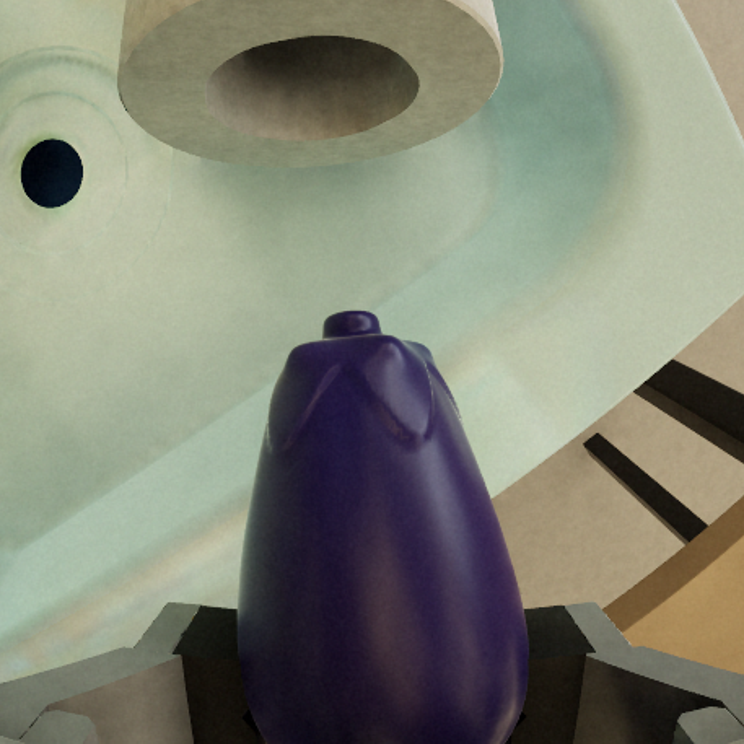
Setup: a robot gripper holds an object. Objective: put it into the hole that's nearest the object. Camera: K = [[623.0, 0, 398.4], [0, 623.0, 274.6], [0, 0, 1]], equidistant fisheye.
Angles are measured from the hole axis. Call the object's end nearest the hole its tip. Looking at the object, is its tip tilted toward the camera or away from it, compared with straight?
away
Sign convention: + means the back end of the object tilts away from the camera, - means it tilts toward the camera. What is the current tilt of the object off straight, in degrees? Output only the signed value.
-3
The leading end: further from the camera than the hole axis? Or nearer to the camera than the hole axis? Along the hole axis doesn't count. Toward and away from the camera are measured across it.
further
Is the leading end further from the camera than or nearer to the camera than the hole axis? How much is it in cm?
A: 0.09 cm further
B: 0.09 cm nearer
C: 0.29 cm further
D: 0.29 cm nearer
C
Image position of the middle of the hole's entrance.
(311, 95)
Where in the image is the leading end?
(349, 312)
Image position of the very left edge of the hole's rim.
(205, 105)
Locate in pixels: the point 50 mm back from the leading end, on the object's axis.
(389, 695)
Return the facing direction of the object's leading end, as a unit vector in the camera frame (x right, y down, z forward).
[-0.10, -0.96, 0.26]
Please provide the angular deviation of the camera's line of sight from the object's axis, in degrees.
78 degrees
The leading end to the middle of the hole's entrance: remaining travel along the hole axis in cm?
2.95 cm
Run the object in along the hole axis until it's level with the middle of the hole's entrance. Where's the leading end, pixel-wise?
(333, 104)
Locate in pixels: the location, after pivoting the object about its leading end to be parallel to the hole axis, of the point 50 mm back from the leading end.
(390, 686)
